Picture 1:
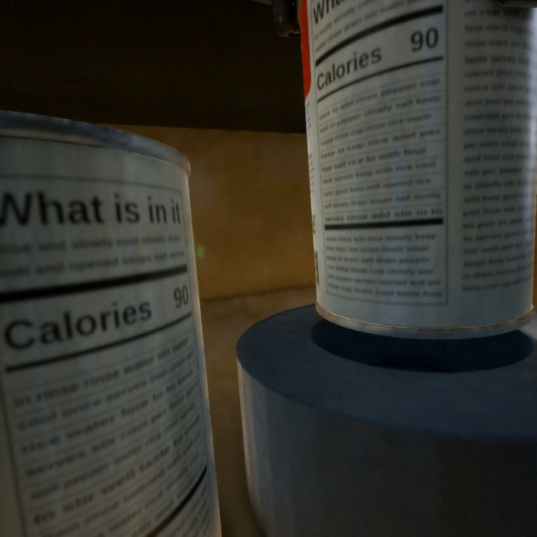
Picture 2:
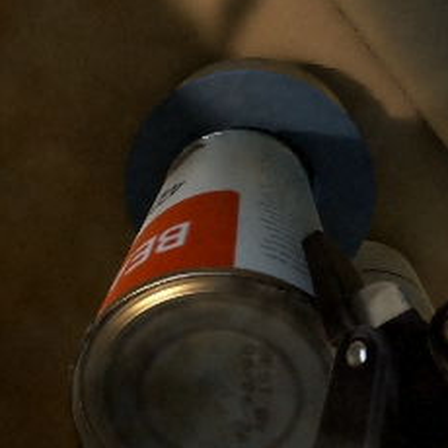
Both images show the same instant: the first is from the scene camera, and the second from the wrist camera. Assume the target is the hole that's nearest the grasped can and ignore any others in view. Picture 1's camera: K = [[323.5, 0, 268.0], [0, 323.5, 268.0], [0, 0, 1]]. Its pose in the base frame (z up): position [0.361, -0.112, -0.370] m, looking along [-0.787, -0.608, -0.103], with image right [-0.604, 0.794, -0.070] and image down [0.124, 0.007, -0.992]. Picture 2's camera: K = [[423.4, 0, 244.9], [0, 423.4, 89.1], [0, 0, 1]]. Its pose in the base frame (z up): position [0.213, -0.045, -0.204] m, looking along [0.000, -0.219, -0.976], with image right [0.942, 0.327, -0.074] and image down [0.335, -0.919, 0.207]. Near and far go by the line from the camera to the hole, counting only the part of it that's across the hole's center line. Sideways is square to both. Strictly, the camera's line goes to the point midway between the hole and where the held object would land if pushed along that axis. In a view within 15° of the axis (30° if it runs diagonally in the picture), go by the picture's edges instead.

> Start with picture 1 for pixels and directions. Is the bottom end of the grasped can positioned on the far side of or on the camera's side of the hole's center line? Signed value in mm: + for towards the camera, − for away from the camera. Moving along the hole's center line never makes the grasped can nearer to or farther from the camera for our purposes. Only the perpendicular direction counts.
-4
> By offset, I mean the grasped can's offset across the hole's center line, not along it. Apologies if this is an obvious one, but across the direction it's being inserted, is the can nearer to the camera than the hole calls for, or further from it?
further
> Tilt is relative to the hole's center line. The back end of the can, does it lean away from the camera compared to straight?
No
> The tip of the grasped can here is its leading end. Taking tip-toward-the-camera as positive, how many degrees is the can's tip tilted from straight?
-2.8 degrees
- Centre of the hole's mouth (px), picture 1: (407, 330)
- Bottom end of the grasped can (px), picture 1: (411, 304)
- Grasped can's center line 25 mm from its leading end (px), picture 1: (410, 241)
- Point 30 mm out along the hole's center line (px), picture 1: (405, 253)
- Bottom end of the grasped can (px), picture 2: (237, 199)
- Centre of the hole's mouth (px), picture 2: (247, 195)
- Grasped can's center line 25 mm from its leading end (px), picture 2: (235, 225)
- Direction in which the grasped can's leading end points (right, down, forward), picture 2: [0.02, -0.20, 0.98]
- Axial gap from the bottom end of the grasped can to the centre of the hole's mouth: 10 mm
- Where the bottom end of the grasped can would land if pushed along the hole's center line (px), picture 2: (239, 191)
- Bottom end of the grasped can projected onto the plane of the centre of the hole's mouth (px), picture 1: (412, 327)
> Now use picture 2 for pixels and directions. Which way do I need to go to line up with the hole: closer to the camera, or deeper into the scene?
Deeper into the scene.
